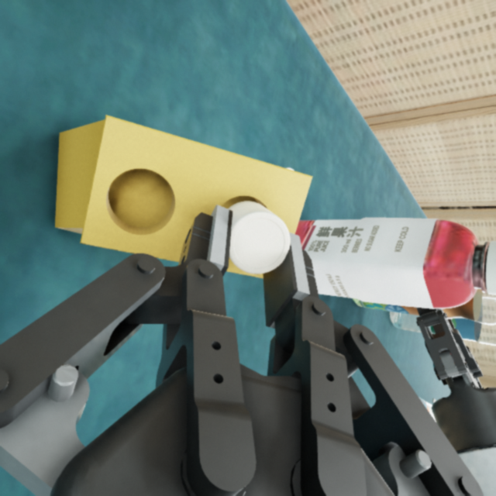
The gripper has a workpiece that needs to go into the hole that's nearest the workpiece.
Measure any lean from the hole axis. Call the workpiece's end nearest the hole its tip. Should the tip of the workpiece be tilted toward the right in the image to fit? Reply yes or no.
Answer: no
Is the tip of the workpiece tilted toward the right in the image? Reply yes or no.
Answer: yes
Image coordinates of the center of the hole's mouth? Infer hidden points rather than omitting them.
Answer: x=242, y=226
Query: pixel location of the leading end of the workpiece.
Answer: x=246, y=228
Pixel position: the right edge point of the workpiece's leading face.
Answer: x=273, y=227
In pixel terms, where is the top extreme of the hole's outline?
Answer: x=242, y=195
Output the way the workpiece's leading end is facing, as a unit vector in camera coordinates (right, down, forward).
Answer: [-0.20, -0.27, 0.94]
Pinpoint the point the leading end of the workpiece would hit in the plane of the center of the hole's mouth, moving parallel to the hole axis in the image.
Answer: x=242, y=225
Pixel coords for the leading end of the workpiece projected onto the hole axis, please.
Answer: x=246, y=229
